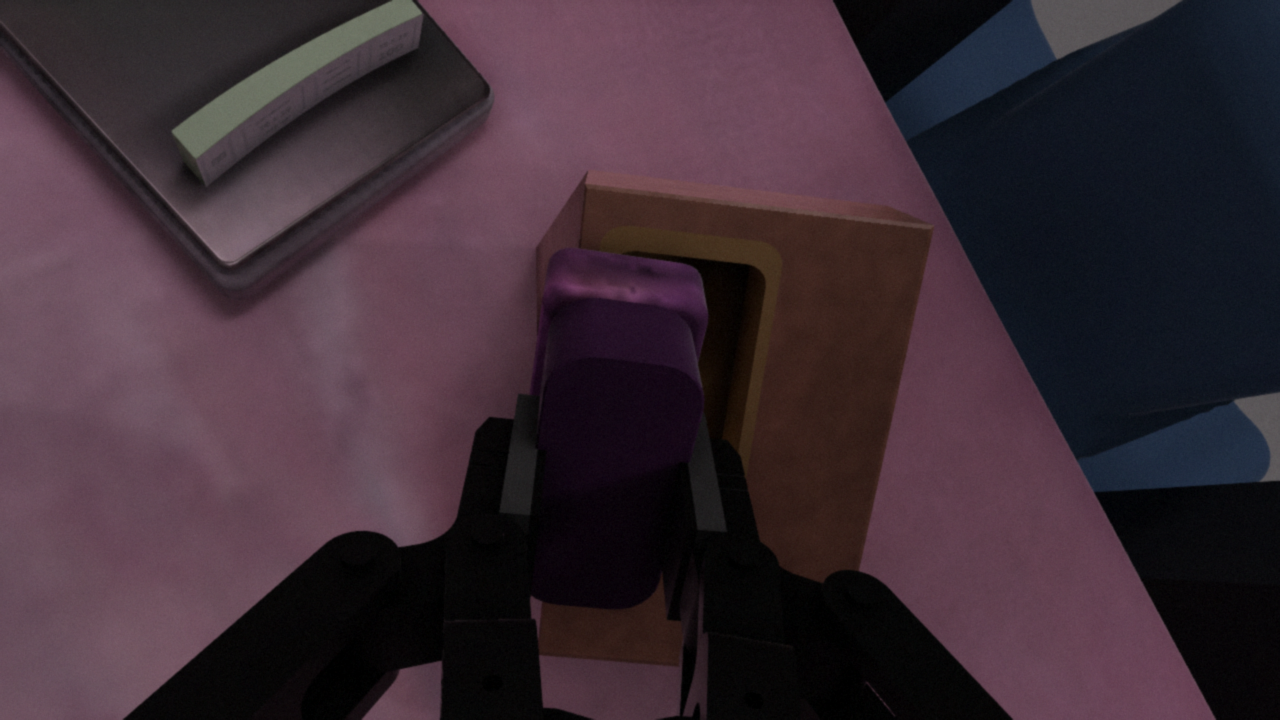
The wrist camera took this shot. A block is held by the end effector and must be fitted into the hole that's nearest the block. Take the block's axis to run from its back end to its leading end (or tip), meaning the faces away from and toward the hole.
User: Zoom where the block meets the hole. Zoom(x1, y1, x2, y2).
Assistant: zoom(340, 100, 860, 620)
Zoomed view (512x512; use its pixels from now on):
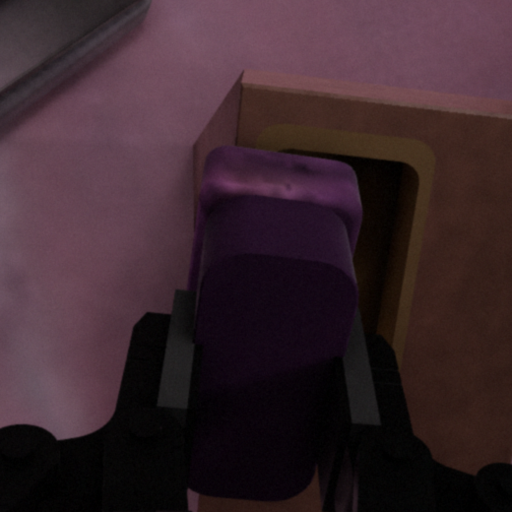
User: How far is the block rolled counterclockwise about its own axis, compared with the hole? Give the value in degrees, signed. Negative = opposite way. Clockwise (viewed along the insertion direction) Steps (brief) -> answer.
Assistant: Across its leading end, its midline runs from (191, 266) to (330, 283)
Matched to the hole, that would run from (191, 268) to (330, 281)
So it's rolled about 2° clockwise
So: -2
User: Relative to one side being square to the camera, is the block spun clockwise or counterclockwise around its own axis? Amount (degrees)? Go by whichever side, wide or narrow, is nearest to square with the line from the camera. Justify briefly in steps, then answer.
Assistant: Across its leading end, its midline runs from (191, 266) to (330, 283)
Square to the camera, that would run from (191, 276) to (331, 273)
So it's rolled about 10° clockwise
So: clockwise, 10°
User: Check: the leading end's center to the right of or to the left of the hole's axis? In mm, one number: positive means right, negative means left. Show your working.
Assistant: Leading end at (261, 275), hole at (326, 290)
Gap along the axis ≈ 9.2 mm
Pushed straight in, it lands at (261, 262)
Its miss has a component of 62.0 px left
Scale that way ≈ 4.17 px/mm
Offset = 62.0 / 4.17 = 14.9 mm
So: -14.9
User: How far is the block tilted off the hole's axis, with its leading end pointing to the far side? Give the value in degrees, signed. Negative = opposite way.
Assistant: -14
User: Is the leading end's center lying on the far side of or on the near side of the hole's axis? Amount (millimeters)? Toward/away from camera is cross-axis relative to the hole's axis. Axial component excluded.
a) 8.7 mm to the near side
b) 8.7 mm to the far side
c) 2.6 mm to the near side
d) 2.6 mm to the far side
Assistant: a
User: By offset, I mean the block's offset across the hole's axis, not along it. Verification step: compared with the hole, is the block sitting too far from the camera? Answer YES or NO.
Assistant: NO
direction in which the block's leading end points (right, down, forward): [-0.05, -0.52, 0.85]
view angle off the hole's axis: 20°
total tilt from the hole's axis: 14°
